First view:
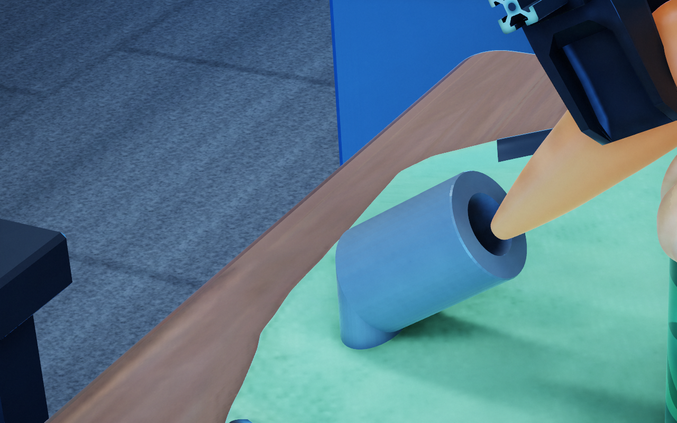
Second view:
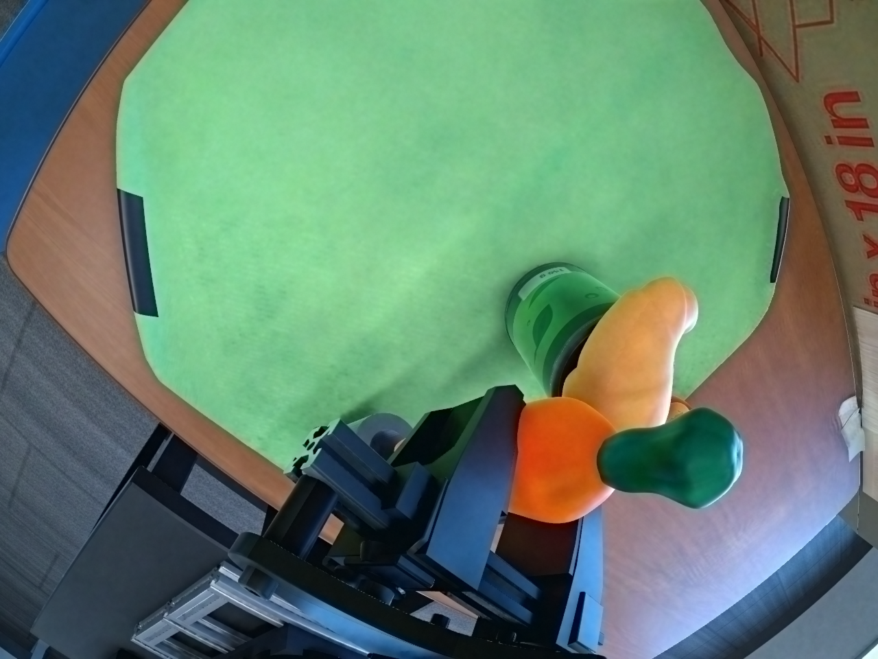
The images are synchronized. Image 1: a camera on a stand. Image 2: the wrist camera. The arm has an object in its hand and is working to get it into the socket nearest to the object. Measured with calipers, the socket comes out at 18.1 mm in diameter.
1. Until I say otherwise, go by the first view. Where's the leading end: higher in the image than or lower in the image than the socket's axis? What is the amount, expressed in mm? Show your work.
Leading end at (496, 232), socket at (490, 224)
Gap along the axis ≈ 1.9 mm
Pushed straight in, it lands at (491, 235)
Its miss has a component of 10.4 px toward the bottom of the picture
Scale that way ≈ 3.76 px/mm
Offset = 10.4 / 3.76 = 2.8 mm
Answer: 2.8 mm lower
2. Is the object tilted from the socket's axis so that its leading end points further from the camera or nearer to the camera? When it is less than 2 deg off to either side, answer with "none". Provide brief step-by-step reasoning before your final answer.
If it were straight, the object would be seen about 58° from end-on
It's seen about 57° from end-on
Its back end leans 58 - 57 = 1° nearer to the camera, so its leading end points further from the camera
Answer: none
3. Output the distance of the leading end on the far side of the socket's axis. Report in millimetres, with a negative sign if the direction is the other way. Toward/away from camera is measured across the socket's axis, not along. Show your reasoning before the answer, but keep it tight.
The first view: leading end at (496, 232), socket at (490, 224)
The second view: leading end at (400, 450), socket at (390, 452)
Let g be the gap along the axis, d the offset away from the first view's camera, and s the offset downward in the first view
s ≈ 2.8 mm
In the first view it looks 0.6 mm out along the axis: 0.84 g + 0.54 d = 0.6
In the second view it looks 0.1 mm across the axis (down is positive): -0.85 d - 0.53 s = 0.1
Solving: g = 1.9 mm, d = -1.9 mm
Answer: -1.9
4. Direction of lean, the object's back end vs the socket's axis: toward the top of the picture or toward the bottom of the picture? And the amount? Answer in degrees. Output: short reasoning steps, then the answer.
Leading end at (496, 232)
30 mm back along its center line: (571, 168)
If it were straight, that would be at (586, 190)
The difference has a component of 26.2 px toward the top of the picture
At about 3.91 px/mm, that's 26.2 / 3.91 = 6.7 mm
Its back end leans asin(6.7 / 30) = 13° that way, so its leading end points toward the bottom of the picture
Answer: 13 deg up
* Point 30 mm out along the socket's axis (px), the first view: (579, 181)
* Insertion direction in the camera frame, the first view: [-0.72, 0.37, 0.59]
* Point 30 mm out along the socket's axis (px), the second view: (442, 438)
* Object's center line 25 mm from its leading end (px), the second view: (435, 452)
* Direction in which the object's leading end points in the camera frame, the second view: [-0.54, 0.21, 0.82]
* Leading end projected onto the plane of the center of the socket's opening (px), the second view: (397, 451)
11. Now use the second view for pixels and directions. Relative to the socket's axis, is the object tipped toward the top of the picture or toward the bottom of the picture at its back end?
Down
